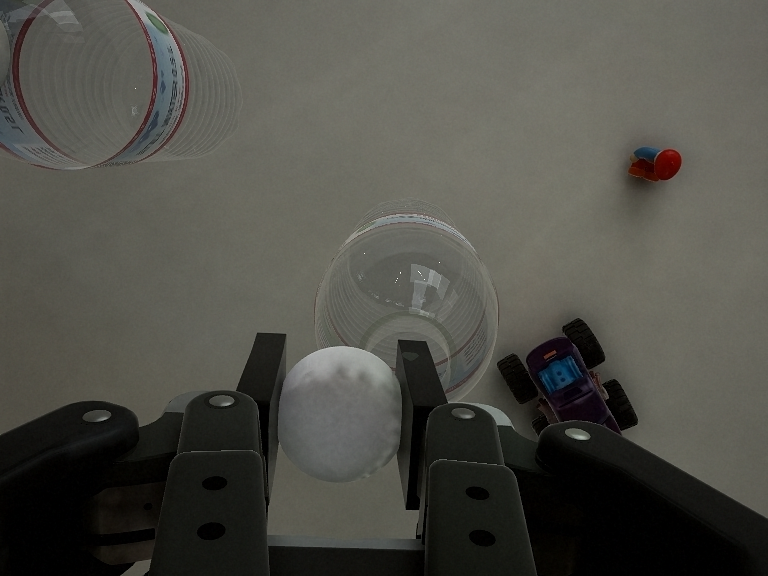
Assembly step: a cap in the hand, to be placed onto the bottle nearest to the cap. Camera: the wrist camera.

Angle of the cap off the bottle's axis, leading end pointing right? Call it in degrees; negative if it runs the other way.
-5

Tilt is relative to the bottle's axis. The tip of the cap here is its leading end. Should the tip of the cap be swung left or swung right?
It should be swung right.

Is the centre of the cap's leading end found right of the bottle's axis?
no

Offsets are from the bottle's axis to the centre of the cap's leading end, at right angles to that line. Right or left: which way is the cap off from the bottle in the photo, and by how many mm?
Left, 15.3 mm
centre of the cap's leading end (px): (341, 405)
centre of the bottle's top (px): (407, 372)
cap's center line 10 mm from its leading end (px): (341, 423)
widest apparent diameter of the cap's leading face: 125 px
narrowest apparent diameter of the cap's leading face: 116 px
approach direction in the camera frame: [0.02, -0.22, 0.98]
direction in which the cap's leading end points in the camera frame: [-0.06, -0.22, 0.97]
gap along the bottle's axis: 21.7 mm
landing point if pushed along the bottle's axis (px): (348, 372)
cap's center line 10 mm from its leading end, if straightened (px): (337, 423)
